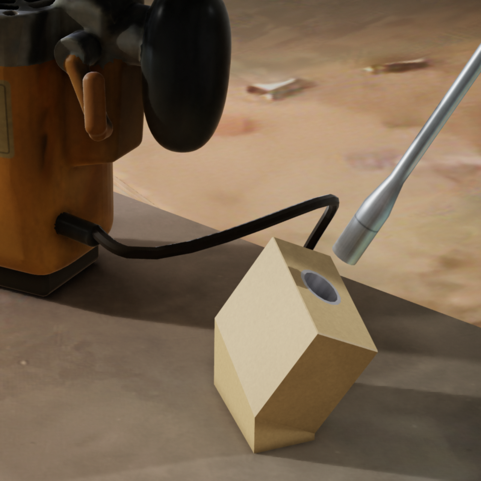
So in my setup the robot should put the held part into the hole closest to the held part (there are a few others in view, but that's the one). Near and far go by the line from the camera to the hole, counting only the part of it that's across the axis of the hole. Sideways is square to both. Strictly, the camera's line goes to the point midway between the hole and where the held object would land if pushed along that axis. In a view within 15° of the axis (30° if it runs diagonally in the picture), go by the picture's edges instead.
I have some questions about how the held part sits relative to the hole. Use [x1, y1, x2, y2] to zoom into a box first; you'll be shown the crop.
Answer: [260, 180, 440, 360]
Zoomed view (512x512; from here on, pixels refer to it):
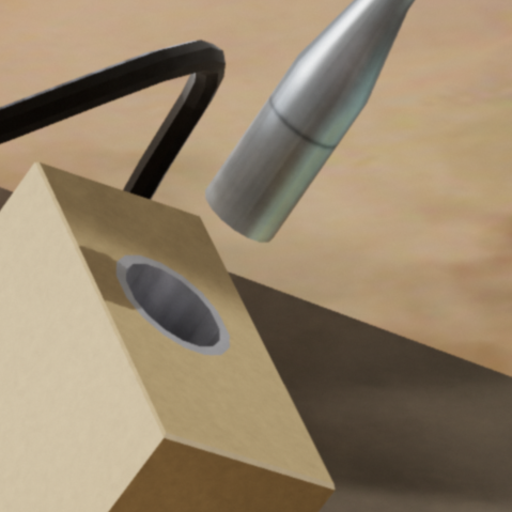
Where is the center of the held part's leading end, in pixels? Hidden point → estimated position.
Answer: (238, 215)
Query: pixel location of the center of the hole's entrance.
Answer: (172, 304)
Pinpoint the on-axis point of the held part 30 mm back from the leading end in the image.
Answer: (330, 76)
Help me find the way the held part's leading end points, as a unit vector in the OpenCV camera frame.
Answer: [-0.50, 0.79, 0.37]
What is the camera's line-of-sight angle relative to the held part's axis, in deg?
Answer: 70°
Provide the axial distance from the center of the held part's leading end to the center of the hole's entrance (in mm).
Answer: 19 mm
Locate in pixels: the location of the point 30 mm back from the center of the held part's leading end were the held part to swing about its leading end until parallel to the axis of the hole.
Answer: (335, 84)
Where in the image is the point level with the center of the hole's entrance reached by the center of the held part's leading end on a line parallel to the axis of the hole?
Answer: (176, 298)
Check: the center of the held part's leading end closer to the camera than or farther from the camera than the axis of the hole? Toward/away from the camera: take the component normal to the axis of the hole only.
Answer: Farther
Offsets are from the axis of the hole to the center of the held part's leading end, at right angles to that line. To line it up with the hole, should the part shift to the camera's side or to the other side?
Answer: the camera's side
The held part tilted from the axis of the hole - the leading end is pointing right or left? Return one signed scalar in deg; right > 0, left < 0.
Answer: 3
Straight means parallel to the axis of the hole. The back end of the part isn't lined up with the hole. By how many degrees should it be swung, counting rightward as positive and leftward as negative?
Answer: +3°
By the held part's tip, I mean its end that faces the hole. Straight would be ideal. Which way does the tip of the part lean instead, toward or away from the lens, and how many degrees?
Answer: Toward the lens, 3°
